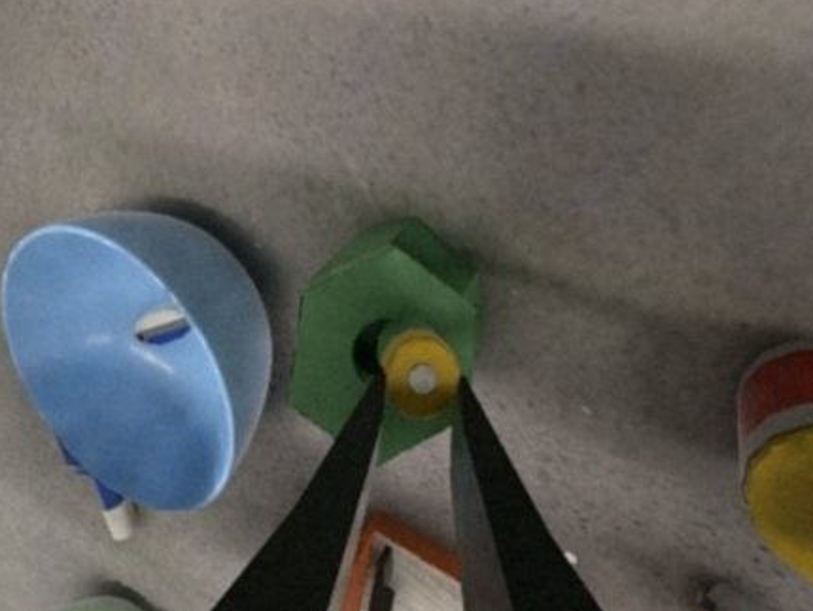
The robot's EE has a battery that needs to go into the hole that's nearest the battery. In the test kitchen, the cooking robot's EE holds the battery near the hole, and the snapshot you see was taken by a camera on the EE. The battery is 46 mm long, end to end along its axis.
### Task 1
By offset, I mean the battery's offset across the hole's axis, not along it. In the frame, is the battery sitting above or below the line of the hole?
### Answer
Above

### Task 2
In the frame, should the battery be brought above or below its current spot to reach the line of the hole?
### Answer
Below

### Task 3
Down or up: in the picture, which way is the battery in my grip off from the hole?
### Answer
up

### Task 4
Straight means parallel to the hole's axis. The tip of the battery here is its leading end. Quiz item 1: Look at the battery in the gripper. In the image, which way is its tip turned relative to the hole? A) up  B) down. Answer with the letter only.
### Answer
B

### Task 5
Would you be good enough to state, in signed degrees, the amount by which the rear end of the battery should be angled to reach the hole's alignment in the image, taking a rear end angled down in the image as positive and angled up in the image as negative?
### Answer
+2°

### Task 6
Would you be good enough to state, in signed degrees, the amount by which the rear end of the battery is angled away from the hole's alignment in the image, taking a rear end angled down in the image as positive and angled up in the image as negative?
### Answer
-2°

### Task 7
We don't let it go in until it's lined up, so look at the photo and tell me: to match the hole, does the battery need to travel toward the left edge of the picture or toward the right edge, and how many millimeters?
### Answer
Toward the left edge, 5.5 mm

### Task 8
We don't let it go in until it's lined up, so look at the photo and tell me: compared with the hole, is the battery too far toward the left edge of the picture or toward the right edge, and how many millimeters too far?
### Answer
Toward the right edge, 5.5 mm

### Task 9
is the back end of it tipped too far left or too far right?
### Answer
left

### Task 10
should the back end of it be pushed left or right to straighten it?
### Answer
right
